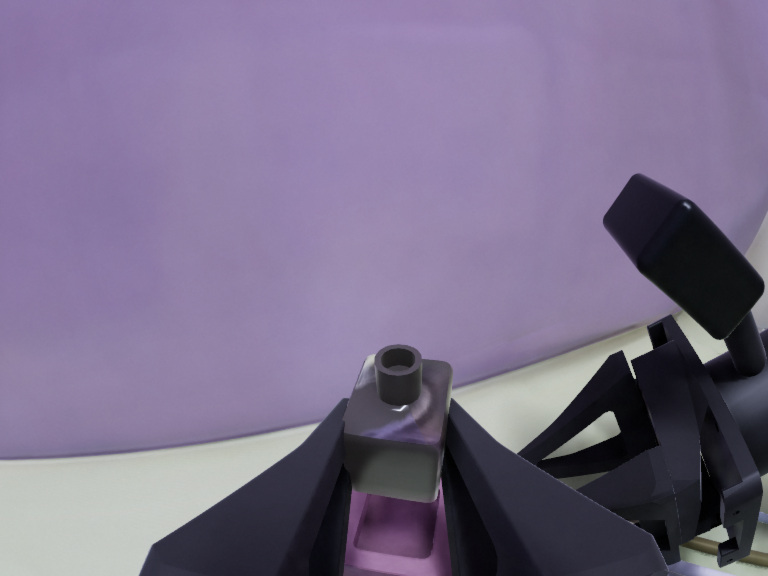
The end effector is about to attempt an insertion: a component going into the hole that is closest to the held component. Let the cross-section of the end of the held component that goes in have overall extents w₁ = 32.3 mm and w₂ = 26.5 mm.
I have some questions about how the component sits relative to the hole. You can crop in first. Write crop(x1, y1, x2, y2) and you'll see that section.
crop(130, 176, 530, 576)
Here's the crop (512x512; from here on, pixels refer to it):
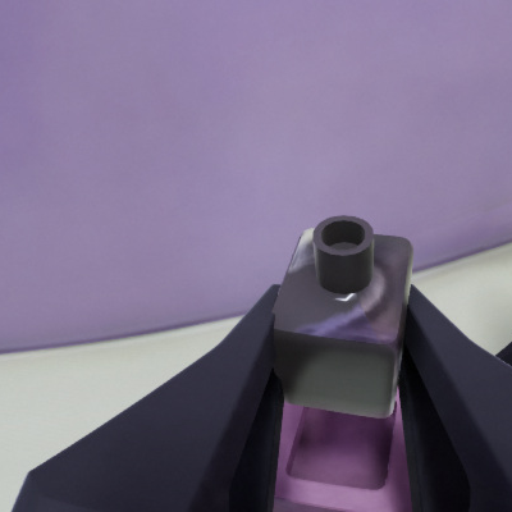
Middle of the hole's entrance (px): (344, 436)
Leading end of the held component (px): (347, 359)
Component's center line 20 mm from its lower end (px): (349, 309)
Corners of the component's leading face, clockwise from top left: (310, 304), (407, 318), (391, 423), (278, 403)
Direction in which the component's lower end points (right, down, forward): [0.01, 0.86, 0.52]
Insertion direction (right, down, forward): [0.01, 0.89, 0.45]
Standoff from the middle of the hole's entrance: 47 mm
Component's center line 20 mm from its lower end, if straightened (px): (349, 304)
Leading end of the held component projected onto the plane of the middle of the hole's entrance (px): (343, 446)

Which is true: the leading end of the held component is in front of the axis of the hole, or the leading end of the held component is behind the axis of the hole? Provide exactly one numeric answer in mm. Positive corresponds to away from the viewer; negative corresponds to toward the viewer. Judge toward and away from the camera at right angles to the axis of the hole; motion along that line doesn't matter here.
-4

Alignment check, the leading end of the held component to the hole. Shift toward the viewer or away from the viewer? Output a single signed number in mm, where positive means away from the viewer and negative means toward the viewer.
4

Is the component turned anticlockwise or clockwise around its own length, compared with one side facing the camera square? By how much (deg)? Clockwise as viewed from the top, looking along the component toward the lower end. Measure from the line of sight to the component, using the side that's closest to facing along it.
9.2° clockwise

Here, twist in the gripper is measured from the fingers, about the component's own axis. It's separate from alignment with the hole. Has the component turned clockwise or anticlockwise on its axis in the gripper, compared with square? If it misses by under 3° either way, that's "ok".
Clockwise

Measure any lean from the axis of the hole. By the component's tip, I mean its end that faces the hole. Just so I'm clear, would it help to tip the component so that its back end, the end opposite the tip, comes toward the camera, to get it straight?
No
